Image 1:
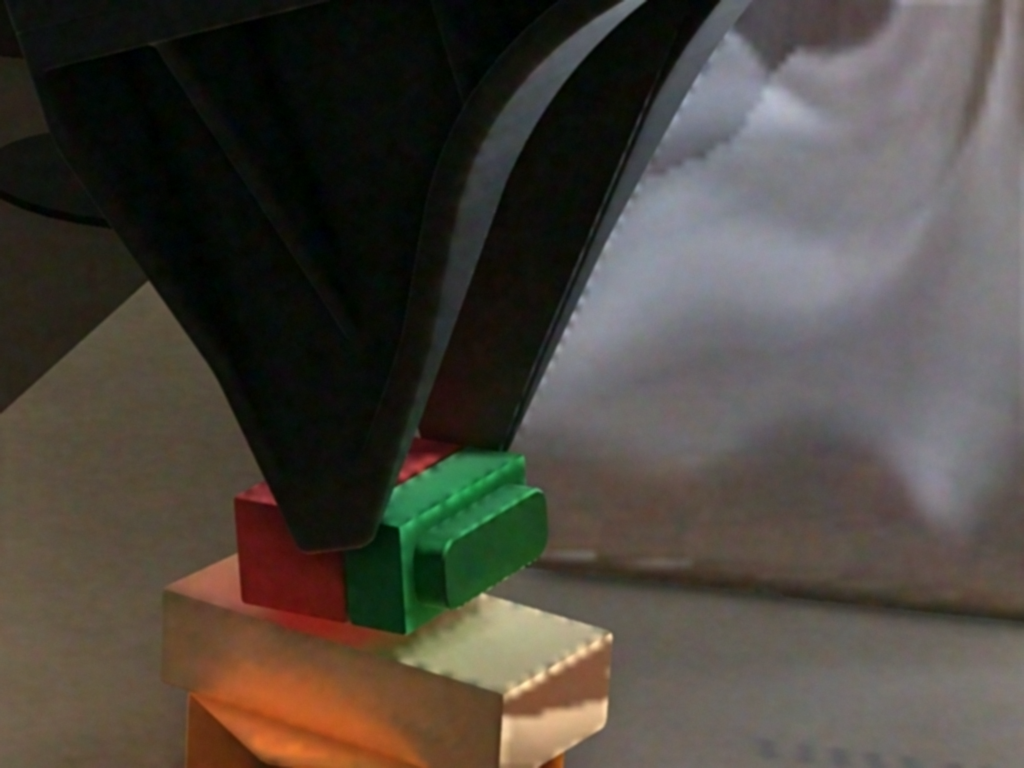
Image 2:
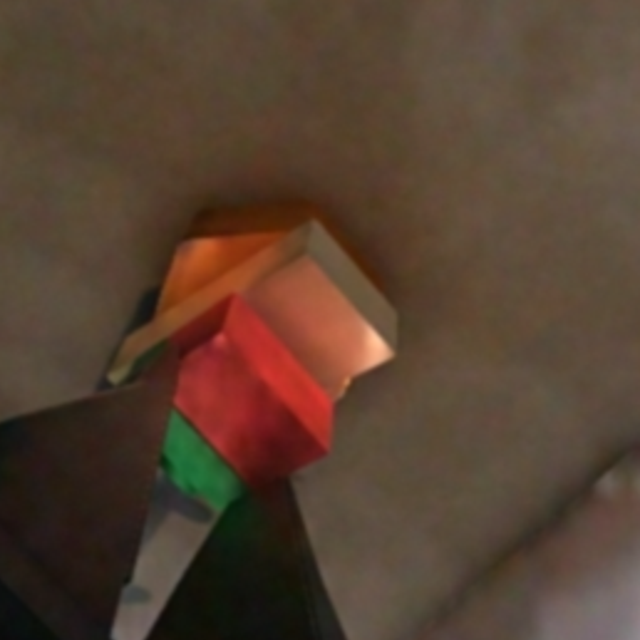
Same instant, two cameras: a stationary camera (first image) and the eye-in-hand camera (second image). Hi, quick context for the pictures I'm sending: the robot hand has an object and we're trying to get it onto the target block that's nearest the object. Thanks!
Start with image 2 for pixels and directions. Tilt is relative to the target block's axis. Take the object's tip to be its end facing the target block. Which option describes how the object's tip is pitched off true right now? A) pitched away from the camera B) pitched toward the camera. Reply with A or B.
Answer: A
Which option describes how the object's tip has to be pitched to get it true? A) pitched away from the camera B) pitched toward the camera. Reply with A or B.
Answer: B
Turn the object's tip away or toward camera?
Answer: toward
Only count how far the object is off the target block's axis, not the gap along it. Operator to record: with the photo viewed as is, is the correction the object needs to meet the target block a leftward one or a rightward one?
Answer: Rightward
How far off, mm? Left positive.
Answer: 0.9 mm
